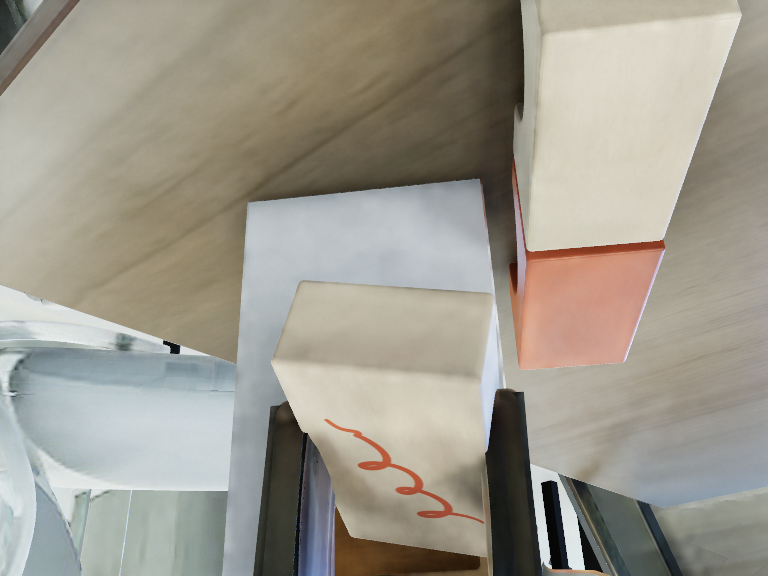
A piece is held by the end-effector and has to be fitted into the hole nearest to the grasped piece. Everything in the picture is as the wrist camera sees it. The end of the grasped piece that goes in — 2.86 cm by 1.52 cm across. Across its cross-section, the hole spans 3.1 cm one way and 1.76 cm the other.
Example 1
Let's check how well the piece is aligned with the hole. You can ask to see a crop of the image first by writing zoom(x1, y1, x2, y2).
zoom(150, 166, 560, 576)
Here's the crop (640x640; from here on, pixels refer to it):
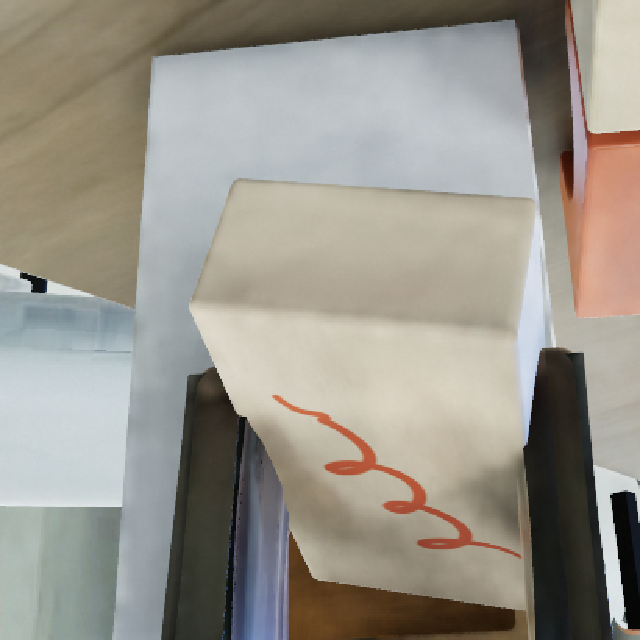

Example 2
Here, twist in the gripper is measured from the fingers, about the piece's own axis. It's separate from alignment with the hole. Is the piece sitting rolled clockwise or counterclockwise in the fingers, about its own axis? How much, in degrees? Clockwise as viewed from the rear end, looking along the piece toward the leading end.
11 degrees clockwise

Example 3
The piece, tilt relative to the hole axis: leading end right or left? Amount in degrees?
1 degree right

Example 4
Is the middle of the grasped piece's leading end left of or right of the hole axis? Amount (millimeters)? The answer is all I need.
6 mm right

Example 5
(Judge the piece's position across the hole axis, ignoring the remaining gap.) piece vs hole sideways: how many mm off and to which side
6 mm, right

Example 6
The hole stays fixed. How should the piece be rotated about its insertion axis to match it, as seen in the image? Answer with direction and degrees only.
counterclockwise 12 degrees

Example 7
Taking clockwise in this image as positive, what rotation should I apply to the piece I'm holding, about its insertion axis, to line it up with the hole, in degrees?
-12°

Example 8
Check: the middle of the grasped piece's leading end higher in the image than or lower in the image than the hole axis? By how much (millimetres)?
2 mm higher

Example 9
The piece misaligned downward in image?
No

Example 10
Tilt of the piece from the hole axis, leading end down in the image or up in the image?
down

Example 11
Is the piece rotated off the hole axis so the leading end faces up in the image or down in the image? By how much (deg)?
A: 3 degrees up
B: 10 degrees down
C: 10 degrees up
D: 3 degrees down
B
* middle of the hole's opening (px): (386, 563)
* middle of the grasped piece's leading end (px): (434, 538)
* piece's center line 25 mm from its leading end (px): (410, 443)
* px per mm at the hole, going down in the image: 8.1
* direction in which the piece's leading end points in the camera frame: [0.15, 0.63, 0.76]

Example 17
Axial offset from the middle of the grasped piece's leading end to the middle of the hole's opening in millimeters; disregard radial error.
Hard to tell from nearly end-on: probably 0 to 10 mm. A look from the side would help.
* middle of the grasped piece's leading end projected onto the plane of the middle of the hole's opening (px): (436, 544)
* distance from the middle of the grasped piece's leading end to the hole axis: 7 mm
